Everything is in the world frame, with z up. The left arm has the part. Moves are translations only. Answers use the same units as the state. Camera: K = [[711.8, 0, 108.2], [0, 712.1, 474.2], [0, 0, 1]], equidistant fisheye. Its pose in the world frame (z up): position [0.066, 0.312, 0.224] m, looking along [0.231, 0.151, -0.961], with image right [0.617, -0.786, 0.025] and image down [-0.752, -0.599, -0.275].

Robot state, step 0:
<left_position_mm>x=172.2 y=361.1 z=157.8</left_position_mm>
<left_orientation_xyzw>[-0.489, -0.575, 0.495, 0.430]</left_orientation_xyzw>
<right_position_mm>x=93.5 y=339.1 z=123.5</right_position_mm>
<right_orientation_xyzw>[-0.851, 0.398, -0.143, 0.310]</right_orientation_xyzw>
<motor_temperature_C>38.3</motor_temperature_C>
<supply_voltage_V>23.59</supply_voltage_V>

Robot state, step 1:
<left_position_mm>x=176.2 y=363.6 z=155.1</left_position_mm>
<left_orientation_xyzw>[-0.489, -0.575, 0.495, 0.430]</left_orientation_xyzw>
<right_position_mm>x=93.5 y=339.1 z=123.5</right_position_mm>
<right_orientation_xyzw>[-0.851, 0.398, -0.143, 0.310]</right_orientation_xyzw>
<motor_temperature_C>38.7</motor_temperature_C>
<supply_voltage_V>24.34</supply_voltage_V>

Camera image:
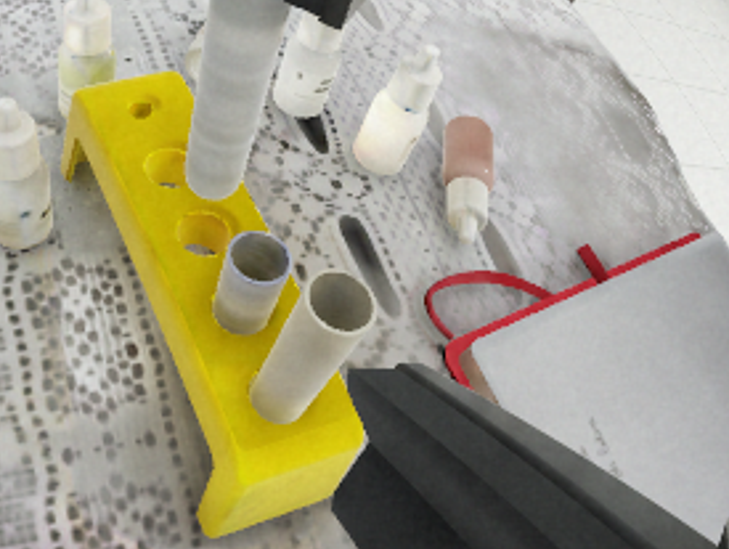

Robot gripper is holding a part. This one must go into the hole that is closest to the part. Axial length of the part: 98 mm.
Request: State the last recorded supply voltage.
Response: 24.34 V
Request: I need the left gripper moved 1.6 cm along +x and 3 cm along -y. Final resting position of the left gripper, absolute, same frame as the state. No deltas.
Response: x=192.2 y=333.6 z=155.1
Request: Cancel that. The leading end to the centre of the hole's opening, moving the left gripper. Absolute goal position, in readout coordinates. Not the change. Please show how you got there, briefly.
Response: Now at x=176.2 y=363.6 z=155.1
Move by x=-2.2 y=-2.4 z=-19.7
x: 176.2 - 2.2 = 174.0
y: 363.6 - 2.4 = 361.2
z: 155.1 - 19.7 = 135.4
So: x=174.0 y=361.2 z=135.4
